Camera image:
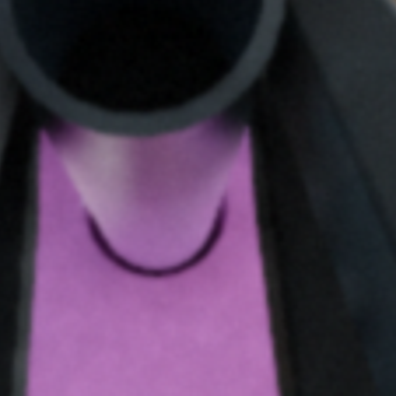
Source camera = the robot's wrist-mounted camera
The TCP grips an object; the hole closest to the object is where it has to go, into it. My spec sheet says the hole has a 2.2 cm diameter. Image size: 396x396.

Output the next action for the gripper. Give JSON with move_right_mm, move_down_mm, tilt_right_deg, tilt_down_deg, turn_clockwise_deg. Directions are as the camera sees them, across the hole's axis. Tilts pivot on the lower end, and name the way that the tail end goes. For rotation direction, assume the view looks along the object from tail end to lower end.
{"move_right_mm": -0.1, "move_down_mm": -1.6, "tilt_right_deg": 0, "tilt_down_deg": -2, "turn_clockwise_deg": 0}
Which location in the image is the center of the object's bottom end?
[155, 206]
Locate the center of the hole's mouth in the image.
[155, 198]
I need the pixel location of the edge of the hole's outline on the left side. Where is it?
[82, 198]
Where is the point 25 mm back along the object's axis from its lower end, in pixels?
[154, 189]
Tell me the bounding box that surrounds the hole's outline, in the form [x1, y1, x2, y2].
[82, 123, 228, 276]
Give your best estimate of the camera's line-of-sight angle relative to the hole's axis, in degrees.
8
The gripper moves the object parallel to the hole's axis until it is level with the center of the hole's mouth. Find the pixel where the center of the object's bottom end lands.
[155, 209]
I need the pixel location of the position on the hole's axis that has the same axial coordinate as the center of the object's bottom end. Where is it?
[155, 195]
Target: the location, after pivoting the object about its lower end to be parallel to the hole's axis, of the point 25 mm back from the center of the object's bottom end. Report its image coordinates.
[154, 181]
